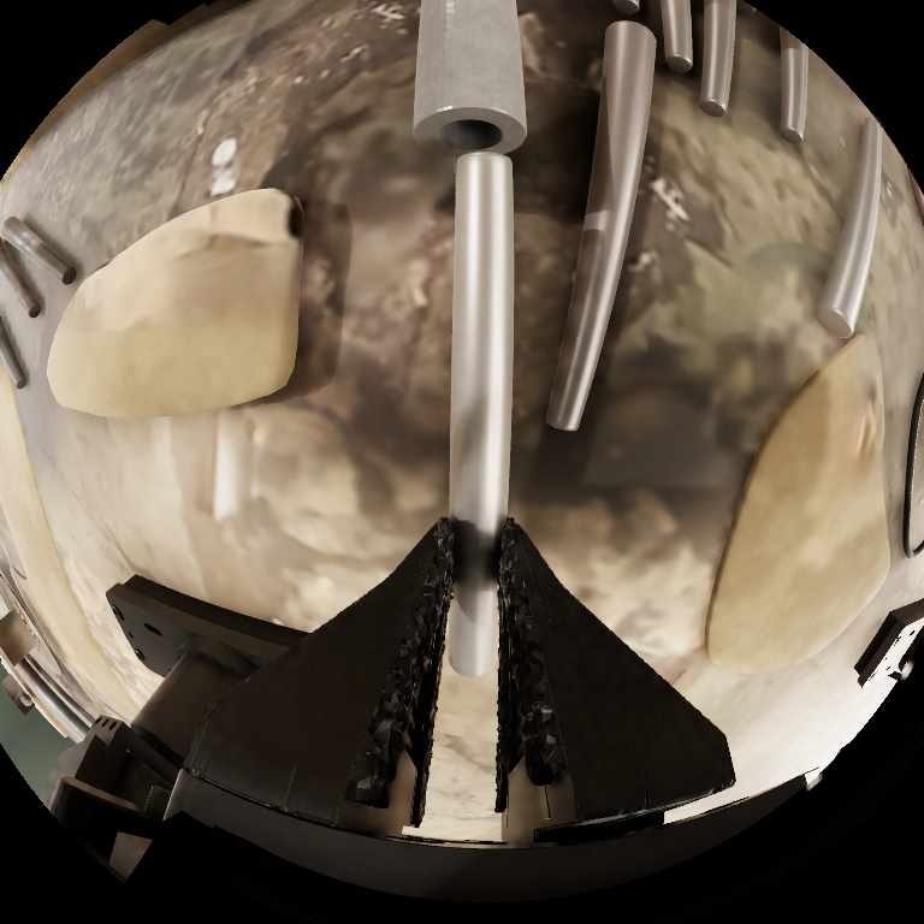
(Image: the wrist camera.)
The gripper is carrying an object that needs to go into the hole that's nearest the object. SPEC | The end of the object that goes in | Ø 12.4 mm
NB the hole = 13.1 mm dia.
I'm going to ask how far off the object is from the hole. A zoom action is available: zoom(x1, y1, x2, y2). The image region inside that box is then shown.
zoom(340, 70, 620, 350)
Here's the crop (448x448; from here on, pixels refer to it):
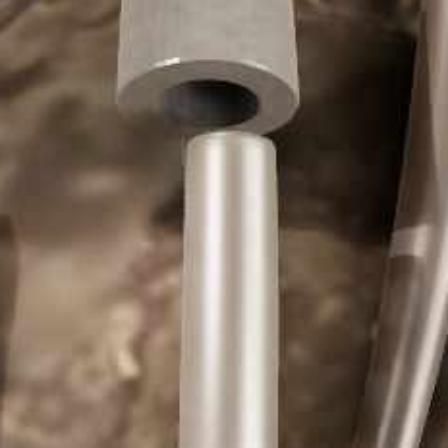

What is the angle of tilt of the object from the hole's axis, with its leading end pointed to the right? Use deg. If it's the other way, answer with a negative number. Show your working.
Leading end at (231, 141)
30 mm back along its center line: (229, 373)
If it were straight, that would be at (232, 372)
The difference has a component of 2.1 px to the left
At about 8.48 px/mm, that's 2.1 / 8.48 = 0.2 mm
Its back end leans asin(0.2 / 30) = 0° that way
=> 0

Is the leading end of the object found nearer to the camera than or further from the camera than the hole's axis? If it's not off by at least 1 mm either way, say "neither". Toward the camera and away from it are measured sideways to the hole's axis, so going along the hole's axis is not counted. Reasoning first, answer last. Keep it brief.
Leading end at (231, 141), hole at (207, 105)
Gap along the axis ≈ 6.8 mm
Pushed straight in, it lands at (230, 97)
Its miss has a component of 8.1 px nearer to the camera
Scale that way ≈ 3.79 px/mm
Offset = 8.1 / 3.79 = 2.1 mm
=> nearer

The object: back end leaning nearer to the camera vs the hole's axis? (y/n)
no

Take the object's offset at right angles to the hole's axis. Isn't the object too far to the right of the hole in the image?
Yes

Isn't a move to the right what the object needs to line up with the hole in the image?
No

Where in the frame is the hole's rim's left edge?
(154, 107)

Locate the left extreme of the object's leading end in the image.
(186, 140)

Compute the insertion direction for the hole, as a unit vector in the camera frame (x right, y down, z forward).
[0.00, -0.95, -0.32]

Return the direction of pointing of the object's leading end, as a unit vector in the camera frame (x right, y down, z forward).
[0.00, -0.87, -0.50]
